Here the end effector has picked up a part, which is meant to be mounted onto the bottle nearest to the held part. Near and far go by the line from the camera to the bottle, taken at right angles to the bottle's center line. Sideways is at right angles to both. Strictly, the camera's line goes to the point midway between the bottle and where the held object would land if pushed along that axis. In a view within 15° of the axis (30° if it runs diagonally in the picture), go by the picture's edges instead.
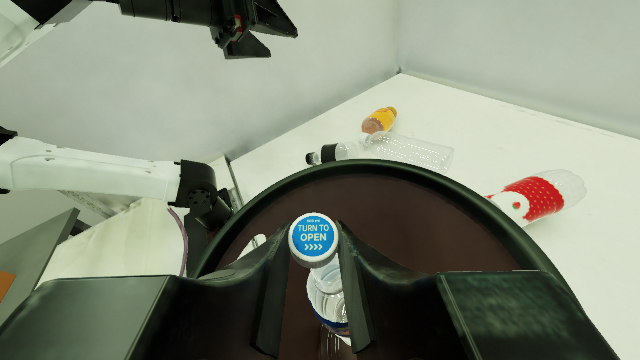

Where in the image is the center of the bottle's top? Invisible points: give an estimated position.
(326, 265)
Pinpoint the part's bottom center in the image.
(313, 243)
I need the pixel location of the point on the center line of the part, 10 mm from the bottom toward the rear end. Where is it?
(313, 237)
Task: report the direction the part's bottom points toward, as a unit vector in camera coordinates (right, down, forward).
[0.00, 0.57, 0.82]
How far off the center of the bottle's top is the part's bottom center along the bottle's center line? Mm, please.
33 mm
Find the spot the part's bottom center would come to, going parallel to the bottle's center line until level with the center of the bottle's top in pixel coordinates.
(325, 263)
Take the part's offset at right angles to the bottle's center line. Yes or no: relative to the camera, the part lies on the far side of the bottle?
Yes
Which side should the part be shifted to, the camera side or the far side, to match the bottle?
The camera side, 2 mm.
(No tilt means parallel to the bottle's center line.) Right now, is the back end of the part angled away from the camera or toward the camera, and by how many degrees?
Toward the camera, 15 degrees
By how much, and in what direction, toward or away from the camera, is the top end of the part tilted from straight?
15° toward the camera
